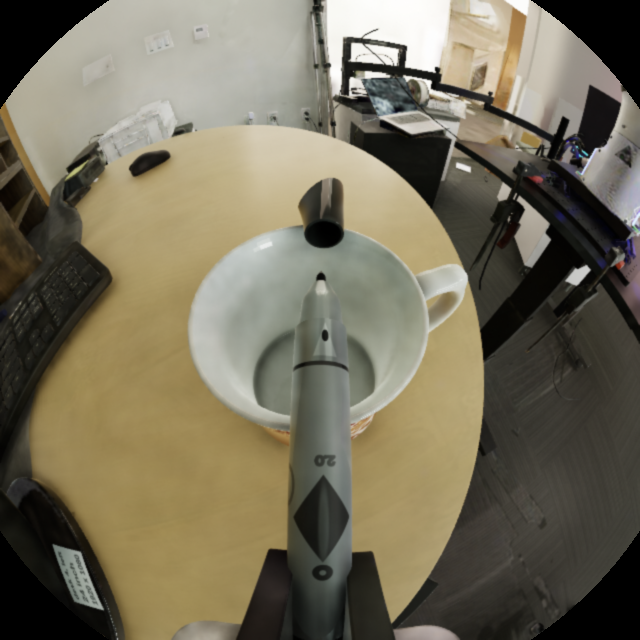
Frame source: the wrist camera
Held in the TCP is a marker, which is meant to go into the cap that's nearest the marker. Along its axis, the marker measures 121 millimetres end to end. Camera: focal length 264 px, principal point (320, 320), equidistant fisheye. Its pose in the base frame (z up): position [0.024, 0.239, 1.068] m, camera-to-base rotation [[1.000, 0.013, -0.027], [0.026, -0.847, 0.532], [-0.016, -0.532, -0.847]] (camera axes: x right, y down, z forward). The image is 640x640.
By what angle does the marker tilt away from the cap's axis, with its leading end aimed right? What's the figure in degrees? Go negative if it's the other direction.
-1
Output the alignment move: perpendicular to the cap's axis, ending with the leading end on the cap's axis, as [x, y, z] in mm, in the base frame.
[0.7, 0.0, -2.3]
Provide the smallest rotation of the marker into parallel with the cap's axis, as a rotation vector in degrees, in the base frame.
[1, 0, -1]
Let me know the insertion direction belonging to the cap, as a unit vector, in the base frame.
[0.00, 1.00, 0.01]
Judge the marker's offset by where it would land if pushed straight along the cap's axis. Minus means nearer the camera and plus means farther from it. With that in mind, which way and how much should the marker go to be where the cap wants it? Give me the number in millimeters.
+2.3 mm
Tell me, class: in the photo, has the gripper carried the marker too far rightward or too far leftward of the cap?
It has carried it too far leftward.
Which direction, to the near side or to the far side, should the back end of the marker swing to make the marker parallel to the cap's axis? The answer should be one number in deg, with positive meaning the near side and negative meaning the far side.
-1
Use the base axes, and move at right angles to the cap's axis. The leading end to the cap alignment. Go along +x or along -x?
+x
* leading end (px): (321, 270)
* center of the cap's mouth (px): (324, 234)
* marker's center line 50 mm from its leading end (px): (320, 420)
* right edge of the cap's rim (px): (341, 235)
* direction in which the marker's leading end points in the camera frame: [0.01, -0.85, 0.53]
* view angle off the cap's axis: 40°
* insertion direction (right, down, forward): [0.03, -0.85, 0.52]
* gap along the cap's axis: 22.1 mm
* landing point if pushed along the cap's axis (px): (322, 230)
